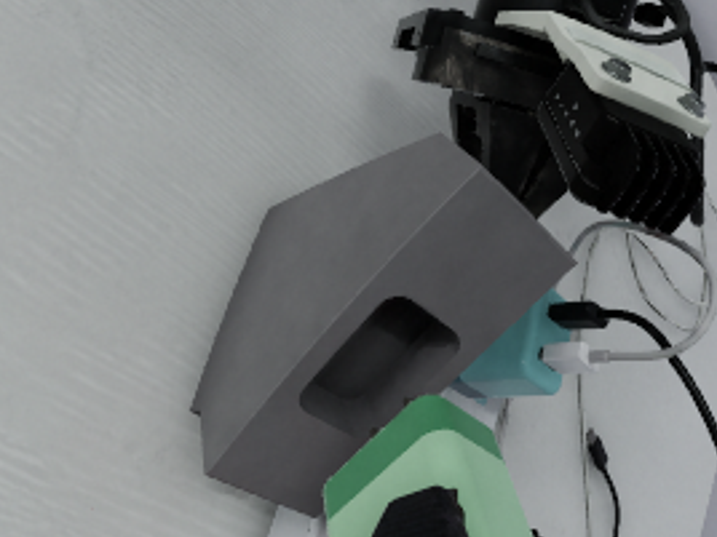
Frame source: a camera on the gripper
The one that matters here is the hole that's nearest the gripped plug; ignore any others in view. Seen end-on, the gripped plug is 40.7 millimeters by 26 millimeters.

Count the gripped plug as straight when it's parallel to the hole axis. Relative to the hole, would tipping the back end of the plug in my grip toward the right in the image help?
Yes
